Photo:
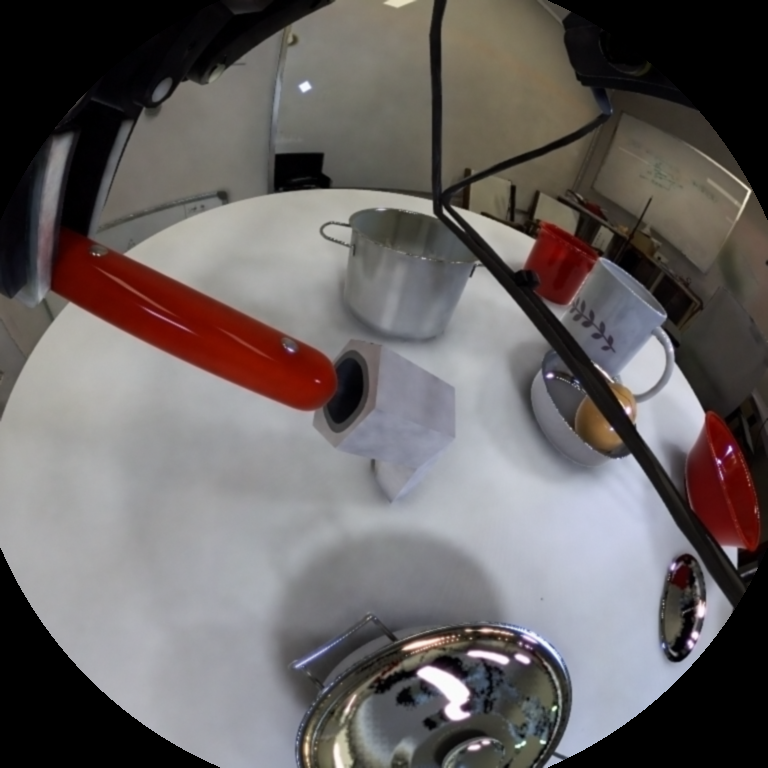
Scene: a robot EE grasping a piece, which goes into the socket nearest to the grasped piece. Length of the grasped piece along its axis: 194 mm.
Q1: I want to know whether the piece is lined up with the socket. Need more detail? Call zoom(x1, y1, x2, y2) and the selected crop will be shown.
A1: zoom(100, 200, 450, 550)
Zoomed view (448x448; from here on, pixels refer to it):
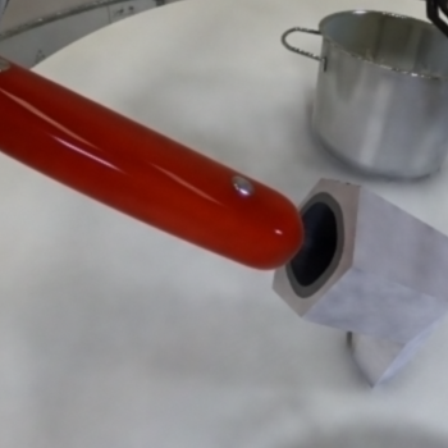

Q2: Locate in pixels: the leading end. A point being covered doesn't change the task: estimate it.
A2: [297, 242]

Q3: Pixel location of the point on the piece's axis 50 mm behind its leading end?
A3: [64, 138]

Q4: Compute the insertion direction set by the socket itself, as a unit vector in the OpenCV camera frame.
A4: [0.72, 0.34, 0.61]

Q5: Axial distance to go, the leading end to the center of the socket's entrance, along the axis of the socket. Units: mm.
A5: 5 mm

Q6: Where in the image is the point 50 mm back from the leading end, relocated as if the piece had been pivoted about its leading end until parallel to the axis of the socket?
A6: [62, 141]

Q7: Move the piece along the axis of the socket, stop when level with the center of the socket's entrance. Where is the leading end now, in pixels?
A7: [317, 250]

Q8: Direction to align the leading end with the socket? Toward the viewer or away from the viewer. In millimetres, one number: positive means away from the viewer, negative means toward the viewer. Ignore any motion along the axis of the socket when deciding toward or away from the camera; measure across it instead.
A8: +4

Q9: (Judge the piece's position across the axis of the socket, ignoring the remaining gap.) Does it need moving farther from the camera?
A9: Yes.

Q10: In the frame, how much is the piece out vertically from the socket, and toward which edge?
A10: 1 mm, toward the bottom edge

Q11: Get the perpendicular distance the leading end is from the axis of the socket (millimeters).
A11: 4 mm
